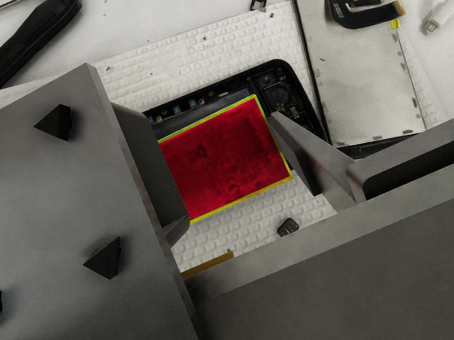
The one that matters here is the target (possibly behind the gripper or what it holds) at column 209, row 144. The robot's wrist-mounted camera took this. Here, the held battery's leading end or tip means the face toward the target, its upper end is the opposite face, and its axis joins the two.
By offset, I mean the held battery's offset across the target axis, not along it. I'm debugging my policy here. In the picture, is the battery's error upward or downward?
Downward

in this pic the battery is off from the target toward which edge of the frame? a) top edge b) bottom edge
b

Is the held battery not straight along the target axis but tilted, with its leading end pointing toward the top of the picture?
Yes

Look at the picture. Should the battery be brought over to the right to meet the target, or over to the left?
right

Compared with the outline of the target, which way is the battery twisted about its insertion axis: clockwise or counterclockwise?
It's twisted counterclockwise.

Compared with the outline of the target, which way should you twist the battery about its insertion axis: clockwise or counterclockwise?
Twist it clockwise.
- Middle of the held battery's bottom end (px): (207, 167)
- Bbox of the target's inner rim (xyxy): [82, 55, 332, 245]
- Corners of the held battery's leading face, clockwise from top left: (121, 157), (254, 93), (292, 175), (167, 231)
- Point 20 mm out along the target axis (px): (209, 140)

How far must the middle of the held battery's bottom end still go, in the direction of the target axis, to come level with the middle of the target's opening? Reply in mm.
Can't tell exactly when looking along the axis: about 17 to 34 mm. A side view would help.
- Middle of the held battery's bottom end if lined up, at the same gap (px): (209, 139)
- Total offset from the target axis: 14.6 mm
